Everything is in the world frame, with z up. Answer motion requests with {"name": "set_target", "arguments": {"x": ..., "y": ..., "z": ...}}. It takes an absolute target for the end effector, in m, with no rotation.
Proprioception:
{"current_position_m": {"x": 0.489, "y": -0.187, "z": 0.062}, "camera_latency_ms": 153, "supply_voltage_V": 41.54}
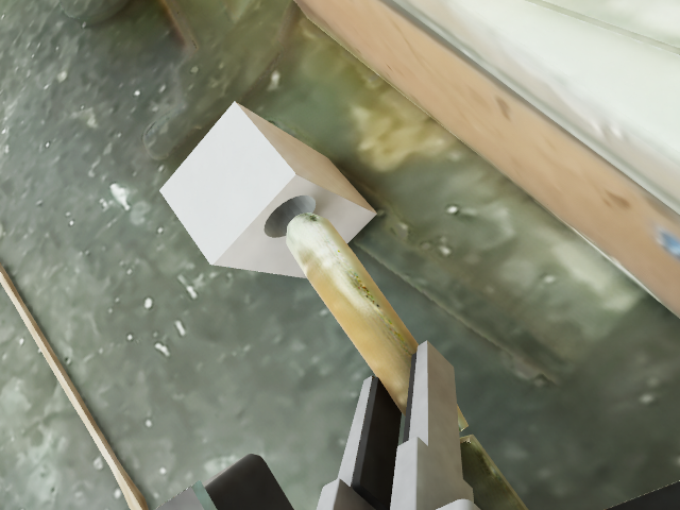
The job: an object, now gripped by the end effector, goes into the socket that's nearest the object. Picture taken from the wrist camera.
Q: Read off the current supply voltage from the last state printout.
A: 41.54 V
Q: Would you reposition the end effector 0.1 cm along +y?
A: {"name": "set_target", "arguments": {"x": 0.489, "y": -0.186, "z": 0.062}}
